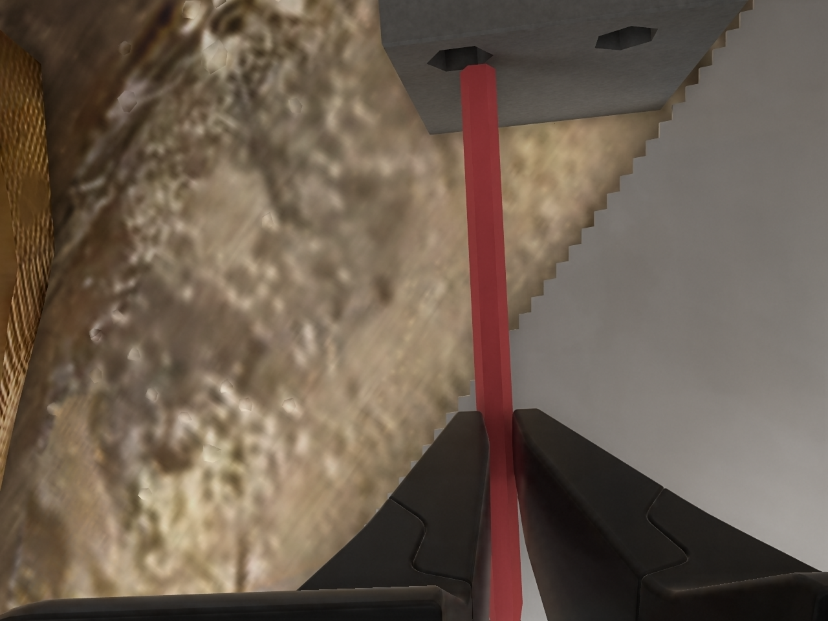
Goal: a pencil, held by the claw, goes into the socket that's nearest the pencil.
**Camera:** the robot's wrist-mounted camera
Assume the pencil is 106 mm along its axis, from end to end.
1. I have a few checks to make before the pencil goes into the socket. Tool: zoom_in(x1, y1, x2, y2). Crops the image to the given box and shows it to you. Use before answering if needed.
zoom_in(340, 0, 610, 270)
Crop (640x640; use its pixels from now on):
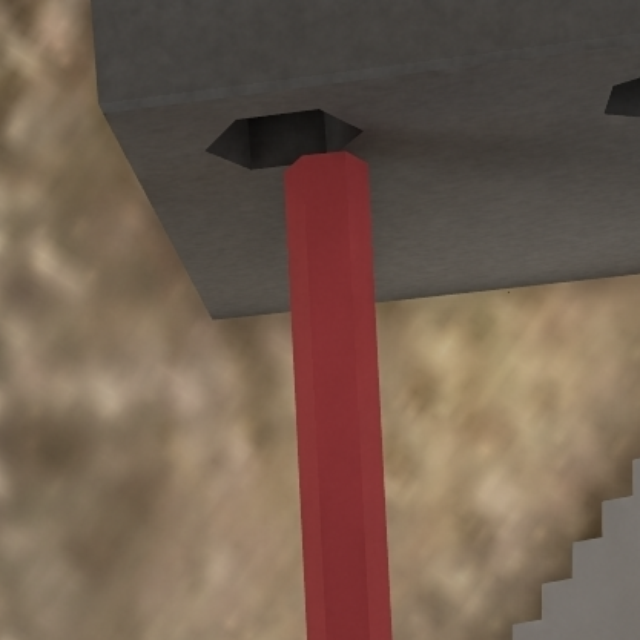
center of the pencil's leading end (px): (325, 167)
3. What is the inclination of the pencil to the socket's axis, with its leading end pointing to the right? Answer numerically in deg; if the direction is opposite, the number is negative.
1
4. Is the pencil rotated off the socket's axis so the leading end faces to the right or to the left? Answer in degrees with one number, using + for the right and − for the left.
1
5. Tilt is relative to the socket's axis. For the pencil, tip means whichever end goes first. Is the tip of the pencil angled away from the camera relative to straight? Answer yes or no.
yes
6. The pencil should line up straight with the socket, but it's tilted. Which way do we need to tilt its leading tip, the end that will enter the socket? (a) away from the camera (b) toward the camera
b
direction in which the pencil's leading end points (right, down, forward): [-0.05, -1.00, 0.04]
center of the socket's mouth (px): (283, 140)
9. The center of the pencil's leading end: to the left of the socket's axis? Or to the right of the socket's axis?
right
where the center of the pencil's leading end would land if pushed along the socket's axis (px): (323, 137)
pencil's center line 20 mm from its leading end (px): (339, 444)
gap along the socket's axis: 2.2 mm
